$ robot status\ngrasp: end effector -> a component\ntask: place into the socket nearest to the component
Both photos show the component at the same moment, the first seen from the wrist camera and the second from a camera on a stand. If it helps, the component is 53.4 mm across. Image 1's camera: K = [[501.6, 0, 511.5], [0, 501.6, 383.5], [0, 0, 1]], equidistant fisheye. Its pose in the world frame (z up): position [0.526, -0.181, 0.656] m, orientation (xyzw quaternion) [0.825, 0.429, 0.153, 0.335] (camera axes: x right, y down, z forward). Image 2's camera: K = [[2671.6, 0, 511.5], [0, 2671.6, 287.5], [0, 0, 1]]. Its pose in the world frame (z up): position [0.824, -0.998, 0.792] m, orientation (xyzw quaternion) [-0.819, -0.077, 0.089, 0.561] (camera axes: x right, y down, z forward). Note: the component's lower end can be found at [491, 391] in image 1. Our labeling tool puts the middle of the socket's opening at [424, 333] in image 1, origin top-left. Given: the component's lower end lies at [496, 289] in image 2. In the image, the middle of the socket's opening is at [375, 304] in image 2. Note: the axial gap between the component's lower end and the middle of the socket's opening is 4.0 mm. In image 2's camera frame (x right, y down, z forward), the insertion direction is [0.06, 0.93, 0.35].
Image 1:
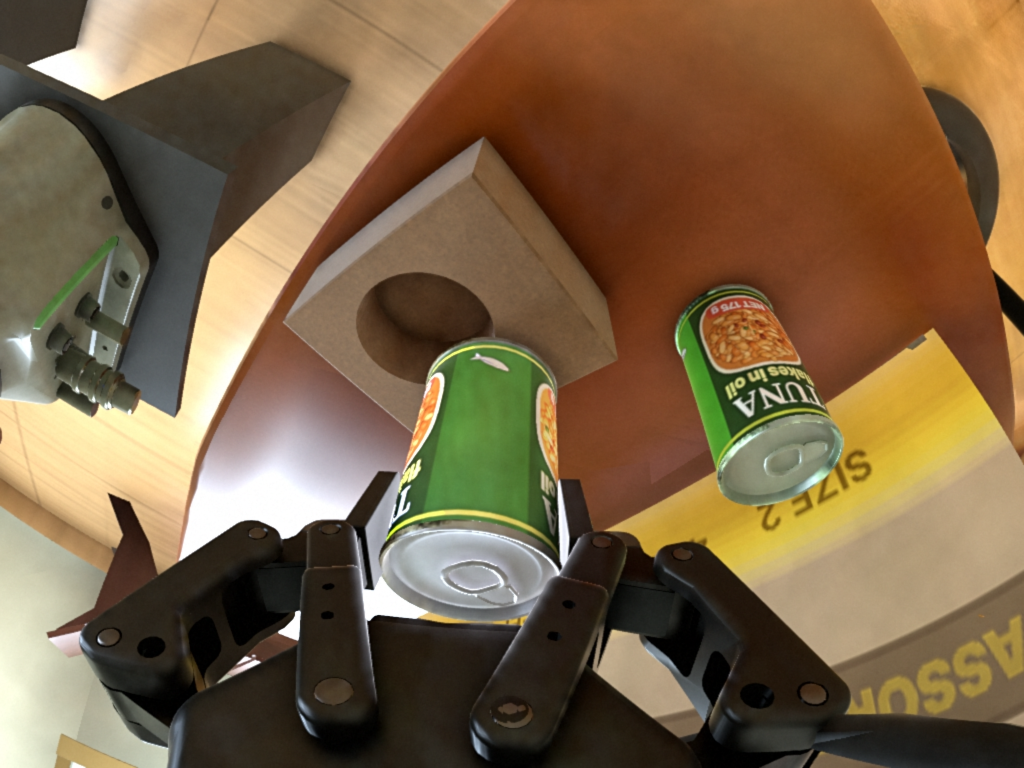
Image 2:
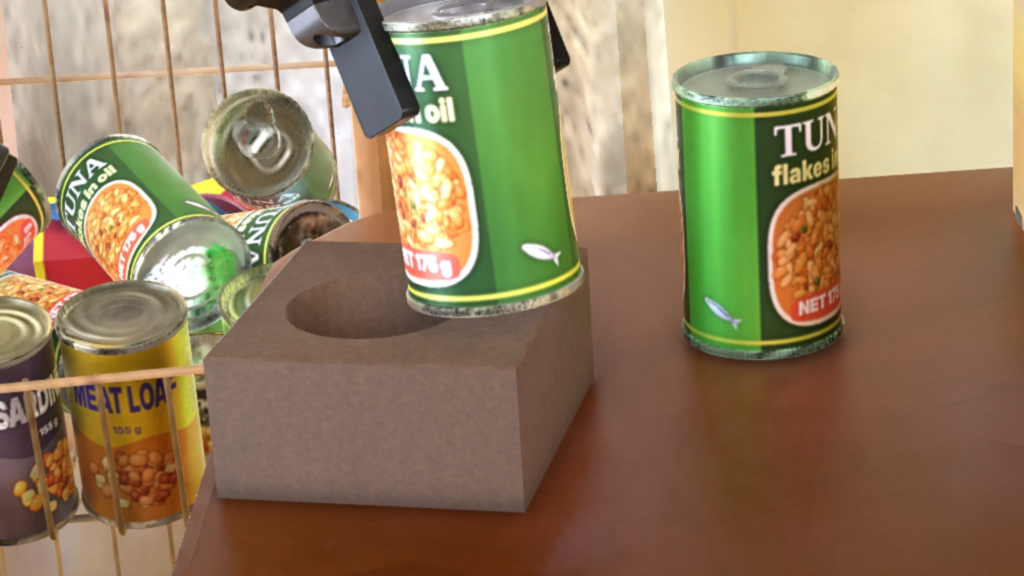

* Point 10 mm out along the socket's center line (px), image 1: [419, 349]
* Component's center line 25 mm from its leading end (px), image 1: [486, 433]
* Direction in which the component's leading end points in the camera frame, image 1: [0.04, -0.61, 0.79]
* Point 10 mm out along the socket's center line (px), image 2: [372, 273]
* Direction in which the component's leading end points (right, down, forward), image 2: [0.13, 0.95, 0.28]
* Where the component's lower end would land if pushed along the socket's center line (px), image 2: [496, 302]
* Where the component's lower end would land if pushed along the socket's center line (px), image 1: [492, 385]
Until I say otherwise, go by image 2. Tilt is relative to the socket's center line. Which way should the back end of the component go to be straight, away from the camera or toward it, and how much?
Toward the camera, 4 degrees.
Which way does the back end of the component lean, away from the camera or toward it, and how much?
Away from the camera, 4 degrees.
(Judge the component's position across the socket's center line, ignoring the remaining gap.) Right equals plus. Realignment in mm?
-36.5 mm
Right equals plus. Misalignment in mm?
36.5 mm
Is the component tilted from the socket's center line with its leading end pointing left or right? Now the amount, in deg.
4° right
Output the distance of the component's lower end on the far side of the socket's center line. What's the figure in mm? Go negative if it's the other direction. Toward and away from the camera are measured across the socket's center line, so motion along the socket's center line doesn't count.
-5.2
